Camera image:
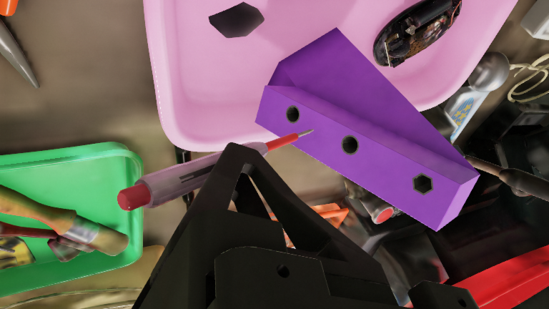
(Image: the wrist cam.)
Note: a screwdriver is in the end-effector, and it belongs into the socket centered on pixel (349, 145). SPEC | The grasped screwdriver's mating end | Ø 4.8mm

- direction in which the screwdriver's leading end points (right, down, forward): [0.55, -0.23, 0.80]
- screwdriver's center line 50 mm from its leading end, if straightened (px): (255, 134)
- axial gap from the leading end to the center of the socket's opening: 12 mm
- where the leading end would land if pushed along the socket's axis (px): (324, 128)
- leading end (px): (313, 129)
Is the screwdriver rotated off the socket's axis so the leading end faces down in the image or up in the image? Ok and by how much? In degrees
up, 7.9°
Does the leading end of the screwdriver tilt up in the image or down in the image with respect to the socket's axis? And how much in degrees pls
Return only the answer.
up, 7.9°
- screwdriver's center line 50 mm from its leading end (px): (266, 147)
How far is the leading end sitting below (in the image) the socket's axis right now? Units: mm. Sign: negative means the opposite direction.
-12
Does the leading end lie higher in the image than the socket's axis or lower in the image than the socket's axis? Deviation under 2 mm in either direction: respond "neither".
higher
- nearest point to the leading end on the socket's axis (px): (338, 146)
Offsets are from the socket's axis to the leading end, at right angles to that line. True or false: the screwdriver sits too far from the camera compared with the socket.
True
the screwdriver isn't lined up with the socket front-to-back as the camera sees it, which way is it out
back, away from the camera
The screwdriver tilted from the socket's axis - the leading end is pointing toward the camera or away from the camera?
away
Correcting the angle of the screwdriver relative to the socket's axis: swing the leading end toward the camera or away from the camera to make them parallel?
toward
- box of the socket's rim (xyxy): [342, 136, 357, 153]
